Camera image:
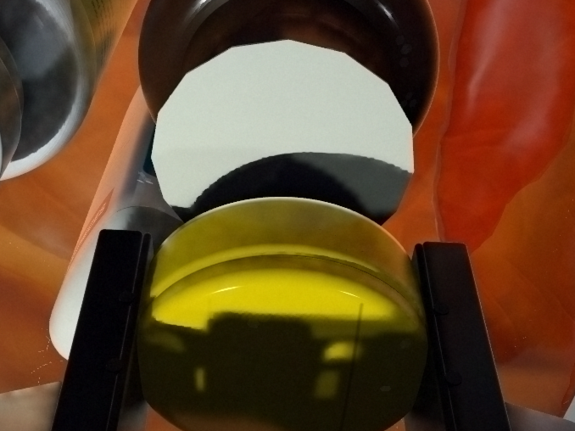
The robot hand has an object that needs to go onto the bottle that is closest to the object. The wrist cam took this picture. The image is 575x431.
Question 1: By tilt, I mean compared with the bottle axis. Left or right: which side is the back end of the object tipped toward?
Right

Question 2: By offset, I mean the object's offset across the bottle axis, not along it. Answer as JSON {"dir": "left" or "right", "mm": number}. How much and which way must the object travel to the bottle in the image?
{"dir": "left", "mm": 1}

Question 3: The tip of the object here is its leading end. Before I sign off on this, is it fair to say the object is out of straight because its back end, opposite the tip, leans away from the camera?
Yes

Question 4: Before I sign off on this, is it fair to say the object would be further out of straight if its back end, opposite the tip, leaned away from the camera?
Yes

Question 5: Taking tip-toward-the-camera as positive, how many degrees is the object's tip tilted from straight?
5 degrees

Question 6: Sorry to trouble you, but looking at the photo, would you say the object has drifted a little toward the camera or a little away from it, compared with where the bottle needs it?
away
